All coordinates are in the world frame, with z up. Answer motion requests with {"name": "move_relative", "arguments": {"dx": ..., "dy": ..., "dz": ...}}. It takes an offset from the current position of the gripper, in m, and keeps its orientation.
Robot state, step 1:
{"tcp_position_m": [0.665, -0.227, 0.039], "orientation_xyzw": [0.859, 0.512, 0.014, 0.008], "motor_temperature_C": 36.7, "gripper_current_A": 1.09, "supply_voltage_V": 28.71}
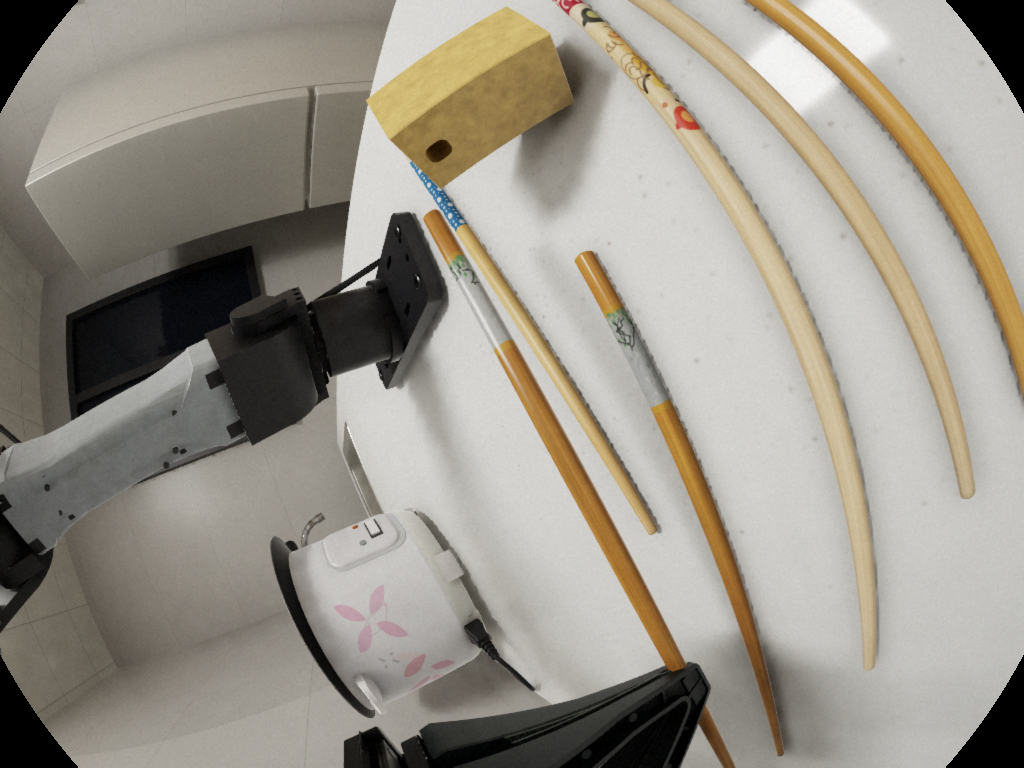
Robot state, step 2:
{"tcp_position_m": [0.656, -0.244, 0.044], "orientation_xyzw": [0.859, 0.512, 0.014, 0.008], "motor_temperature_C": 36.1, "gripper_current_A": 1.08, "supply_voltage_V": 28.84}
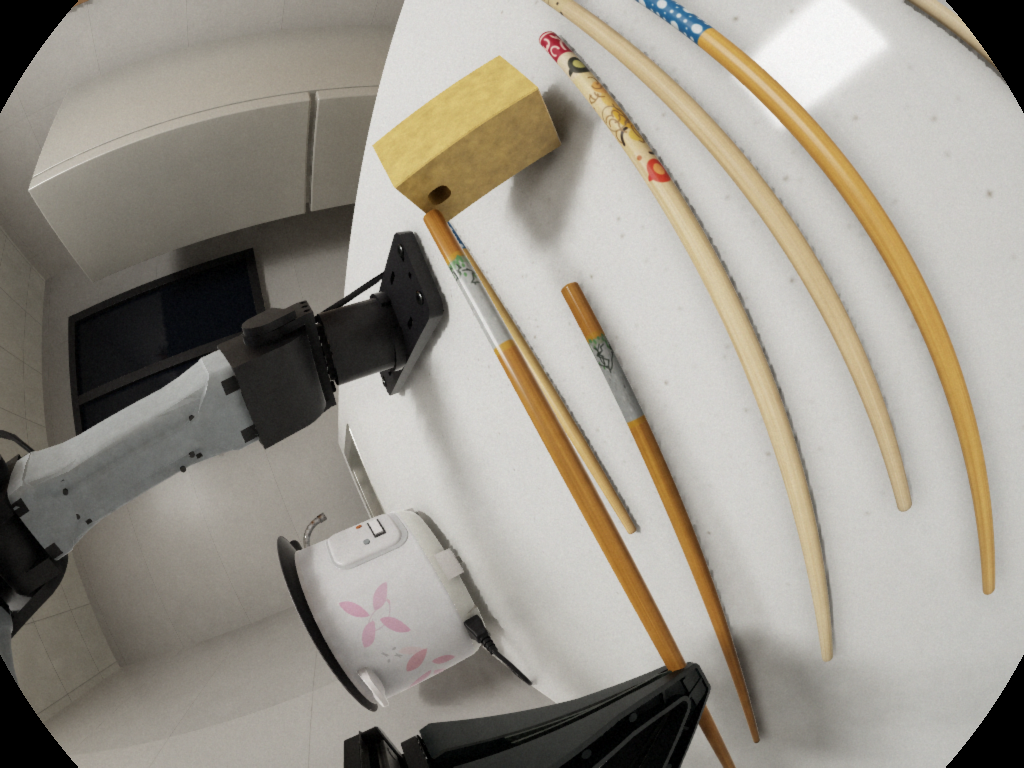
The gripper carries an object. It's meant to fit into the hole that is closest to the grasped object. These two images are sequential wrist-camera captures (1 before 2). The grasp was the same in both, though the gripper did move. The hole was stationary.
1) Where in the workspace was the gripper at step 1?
[0.665, -0.227, 0.039]
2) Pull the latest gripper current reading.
1.08 A
